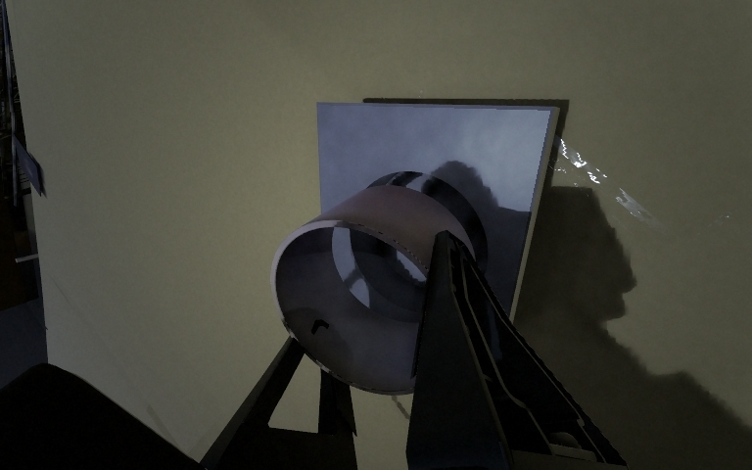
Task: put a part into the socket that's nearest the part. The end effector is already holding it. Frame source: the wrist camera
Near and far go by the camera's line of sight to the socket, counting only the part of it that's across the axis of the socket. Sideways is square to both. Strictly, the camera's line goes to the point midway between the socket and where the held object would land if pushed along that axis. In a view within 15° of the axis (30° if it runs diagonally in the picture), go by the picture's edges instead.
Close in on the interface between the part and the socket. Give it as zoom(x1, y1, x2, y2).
zoom(290, 130, 570, 410)
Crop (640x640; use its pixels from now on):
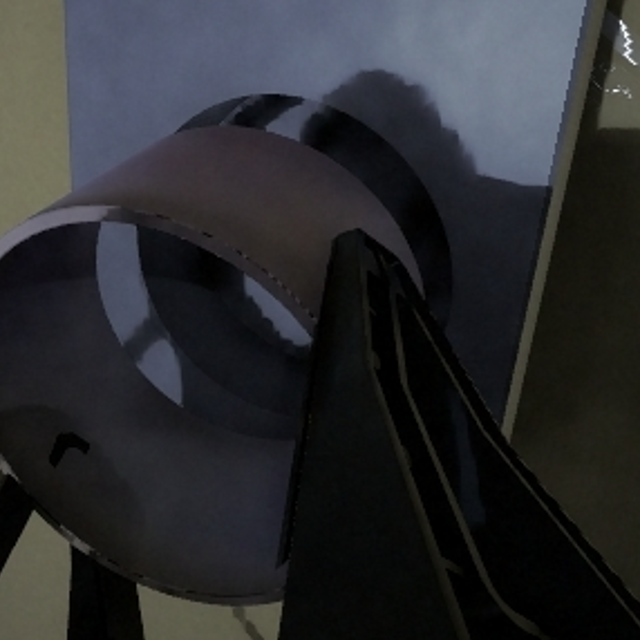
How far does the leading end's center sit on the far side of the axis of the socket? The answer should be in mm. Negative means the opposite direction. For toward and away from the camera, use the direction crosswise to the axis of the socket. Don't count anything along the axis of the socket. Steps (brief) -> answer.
Leading end at (241, 300), socket at (276, 266)
Gap along the axis ≈ 14.4 mm
Pushed straight in, it lands at (268, 278)
Its miss has a component of 14.2 px away from the camera
Scale that way ≈ 3.44 px/mm
Offset = 14.2 / 3.44 = 4.1 mm
So: 4.1
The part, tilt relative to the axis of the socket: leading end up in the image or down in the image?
Up
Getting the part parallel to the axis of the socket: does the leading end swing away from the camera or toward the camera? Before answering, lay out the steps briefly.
Leading end at (241, 300)
30 mm back along its center line: (186, 370)
If it were straight, that would be at (170, 356)
The difference has a component of 3.1 px toward the camera
At about 3.75 px/mm, that's 3.1 / 3.75 = 0.8 mm
Its rear end leans asin(0.8 / 30) = 2° that way, so its leading end points away from the camera
So: Toward
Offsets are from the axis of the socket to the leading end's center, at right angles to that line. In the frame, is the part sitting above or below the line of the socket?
Below
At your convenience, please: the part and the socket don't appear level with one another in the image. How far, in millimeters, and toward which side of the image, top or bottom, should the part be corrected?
Toward the top, 1.0 mm
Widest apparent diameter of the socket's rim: 346 px
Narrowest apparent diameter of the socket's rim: 292 px
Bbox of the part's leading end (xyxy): [88, 125, 426, 448]
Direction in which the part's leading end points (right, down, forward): [0.41, -0.39, 0.83]
